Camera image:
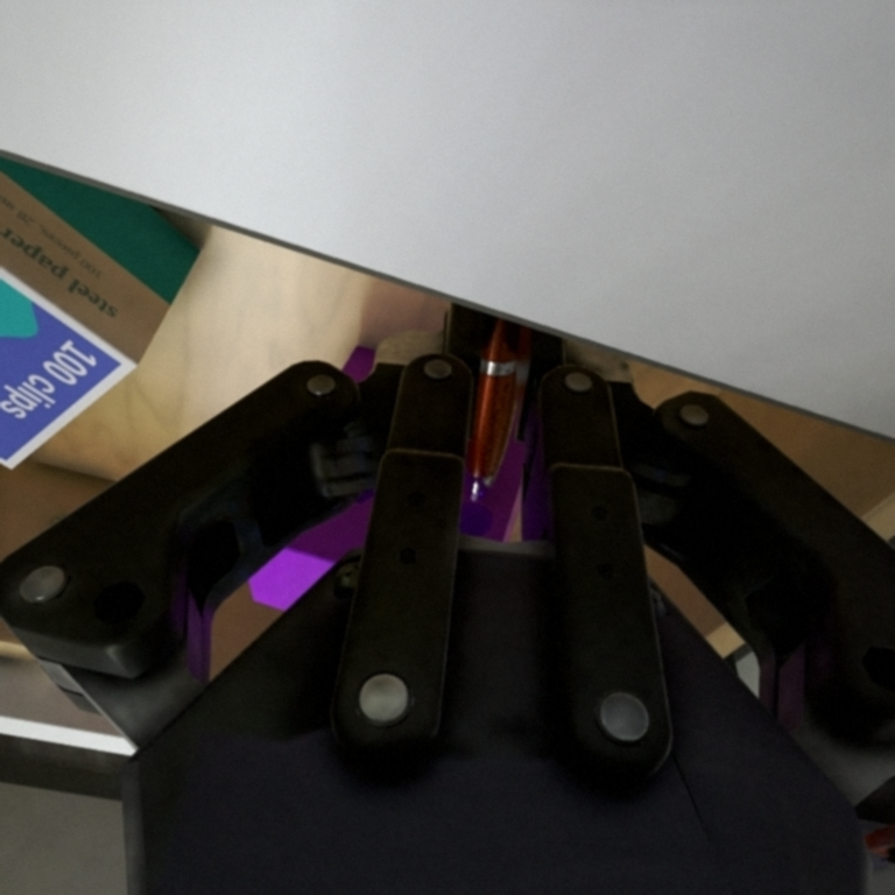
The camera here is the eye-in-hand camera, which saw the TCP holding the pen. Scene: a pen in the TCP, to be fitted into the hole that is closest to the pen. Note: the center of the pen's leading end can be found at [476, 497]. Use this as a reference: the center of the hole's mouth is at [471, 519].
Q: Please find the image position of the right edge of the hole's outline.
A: [492, 522]
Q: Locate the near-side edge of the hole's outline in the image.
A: [468, 536]
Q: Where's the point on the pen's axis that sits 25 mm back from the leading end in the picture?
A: [485, 439]
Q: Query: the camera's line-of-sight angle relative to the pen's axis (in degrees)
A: 38
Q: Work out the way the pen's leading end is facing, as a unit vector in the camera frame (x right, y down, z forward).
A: [-0.06, 0.67, 0.74]
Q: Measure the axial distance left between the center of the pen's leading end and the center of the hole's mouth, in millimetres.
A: 4.5
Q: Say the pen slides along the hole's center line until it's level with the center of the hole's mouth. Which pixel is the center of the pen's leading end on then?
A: [475, 507]
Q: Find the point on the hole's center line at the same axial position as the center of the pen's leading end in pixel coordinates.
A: [472, 510]
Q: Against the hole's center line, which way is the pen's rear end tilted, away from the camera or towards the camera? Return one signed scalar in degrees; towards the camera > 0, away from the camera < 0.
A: +1
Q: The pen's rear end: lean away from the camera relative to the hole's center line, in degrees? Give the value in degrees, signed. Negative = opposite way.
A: -1
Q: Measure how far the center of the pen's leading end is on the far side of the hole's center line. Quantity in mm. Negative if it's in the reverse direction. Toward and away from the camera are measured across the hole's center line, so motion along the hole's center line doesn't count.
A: +4.6
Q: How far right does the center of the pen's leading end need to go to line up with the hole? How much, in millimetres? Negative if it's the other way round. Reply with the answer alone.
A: -0.6
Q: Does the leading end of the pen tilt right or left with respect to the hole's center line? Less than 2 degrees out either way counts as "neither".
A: neither
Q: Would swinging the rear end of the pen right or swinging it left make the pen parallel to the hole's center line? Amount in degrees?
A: 0 degrees
